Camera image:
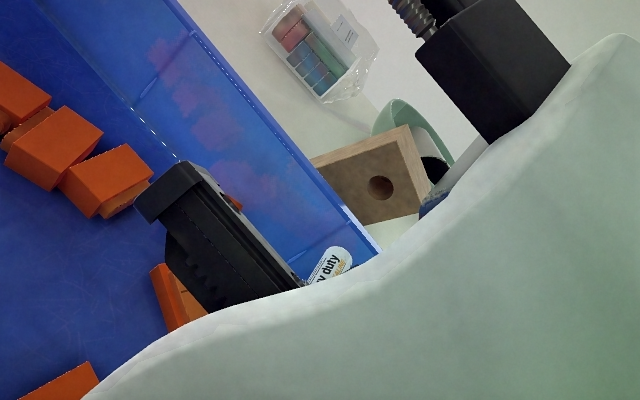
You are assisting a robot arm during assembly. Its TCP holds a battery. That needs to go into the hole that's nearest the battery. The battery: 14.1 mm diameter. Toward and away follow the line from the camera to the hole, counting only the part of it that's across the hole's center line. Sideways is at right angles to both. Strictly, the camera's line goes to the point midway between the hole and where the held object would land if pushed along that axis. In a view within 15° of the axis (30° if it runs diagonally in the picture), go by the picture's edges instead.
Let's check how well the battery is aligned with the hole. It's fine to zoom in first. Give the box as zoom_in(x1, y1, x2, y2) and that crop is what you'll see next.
zoom_in(270, 120, 430, 280)
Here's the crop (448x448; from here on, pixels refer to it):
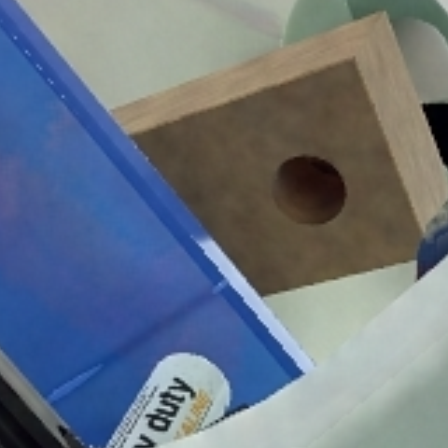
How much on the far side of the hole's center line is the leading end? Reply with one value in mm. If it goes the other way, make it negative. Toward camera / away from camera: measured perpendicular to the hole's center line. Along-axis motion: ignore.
8
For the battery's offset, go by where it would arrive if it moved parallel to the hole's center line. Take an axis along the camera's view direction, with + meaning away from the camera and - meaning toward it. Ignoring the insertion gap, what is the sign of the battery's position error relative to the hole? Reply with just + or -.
+
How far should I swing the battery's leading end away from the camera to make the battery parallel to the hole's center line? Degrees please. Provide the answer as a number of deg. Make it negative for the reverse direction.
3
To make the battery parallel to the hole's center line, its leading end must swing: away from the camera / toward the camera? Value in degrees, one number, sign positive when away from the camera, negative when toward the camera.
3
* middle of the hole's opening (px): (308, 190)
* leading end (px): (193, 385)
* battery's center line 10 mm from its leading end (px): (173, 420)
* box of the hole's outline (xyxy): [271, 155, 346, 225]
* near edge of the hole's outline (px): (325, 160)
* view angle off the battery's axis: 42 degrees
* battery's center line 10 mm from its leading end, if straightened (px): (173, 418)
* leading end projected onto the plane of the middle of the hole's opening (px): (290, 218)
